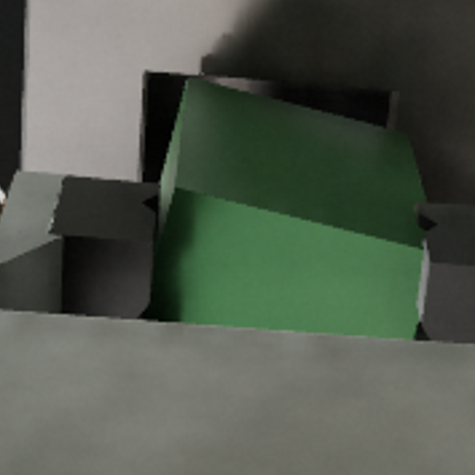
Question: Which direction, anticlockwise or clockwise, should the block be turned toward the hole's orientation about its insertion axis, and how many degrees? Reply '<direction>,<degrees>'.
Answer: anticlockwise,10.5
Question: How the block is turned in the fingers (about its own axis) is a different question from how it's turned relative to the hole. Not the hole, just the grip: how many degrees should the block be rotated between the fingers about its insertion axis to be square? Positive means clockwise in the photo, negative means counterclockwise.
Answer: -10.3°
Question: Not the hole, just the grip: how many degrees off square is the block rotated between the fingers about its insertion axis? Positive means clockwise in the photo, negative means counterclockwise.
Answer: 10.3°
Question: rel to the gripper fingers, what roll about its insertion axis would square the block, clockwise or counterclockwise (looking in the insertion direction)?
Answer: counterclockwise
